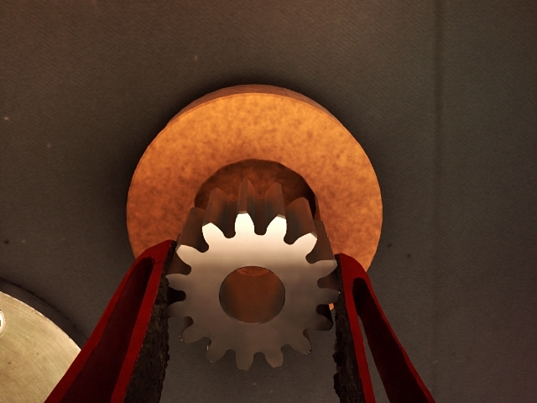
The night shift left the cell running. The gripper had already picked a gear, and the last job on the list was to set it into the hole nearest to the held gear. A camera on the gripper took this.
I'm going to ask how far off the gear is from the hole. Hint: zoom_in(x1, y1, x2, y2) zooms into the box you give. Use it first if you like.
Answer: zoom_in(100, 120, 380, 400)
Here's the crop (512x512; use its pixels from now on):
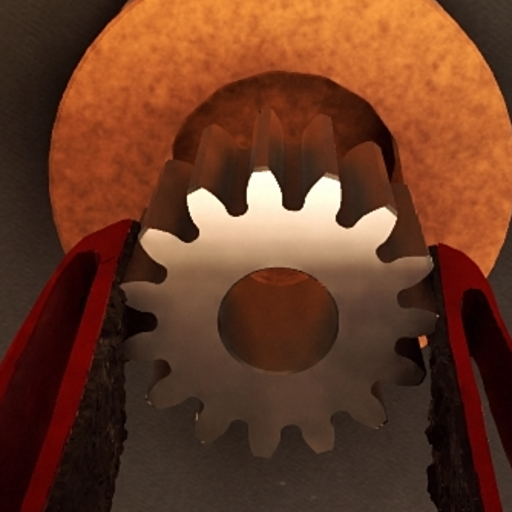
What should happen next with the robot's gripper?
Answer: Shift the gear 1 mm right and 3 mm away from the camera. Then slide it straight in.
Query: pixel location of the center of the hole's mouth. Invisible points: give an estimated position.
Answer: (284, 188)
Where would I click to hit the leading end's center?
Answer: (280, 240)
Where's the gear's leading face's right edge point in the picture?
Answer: (418, 238)
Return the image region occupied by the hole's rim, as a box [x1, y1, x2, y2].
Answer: [164, 71, 404, 296]
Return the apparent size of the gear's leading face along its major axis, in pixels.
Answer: 274
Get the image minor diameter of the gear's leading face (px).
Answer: 251
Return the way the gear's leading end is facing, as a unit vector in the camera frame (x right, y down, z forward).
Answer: [-0.02, -0.33, 0.94]
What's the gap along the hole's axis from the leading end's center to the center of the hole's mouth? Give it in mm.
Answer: 32 mm
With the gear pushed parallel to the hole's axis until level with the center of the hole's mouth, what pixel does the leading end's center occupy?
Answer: (279, 171)
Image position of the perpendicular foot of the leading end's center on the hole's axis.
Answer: (285, 260)
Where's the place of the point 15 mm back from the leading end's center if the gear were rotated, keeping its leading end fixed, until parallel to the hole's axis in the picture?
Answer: (280, 283)
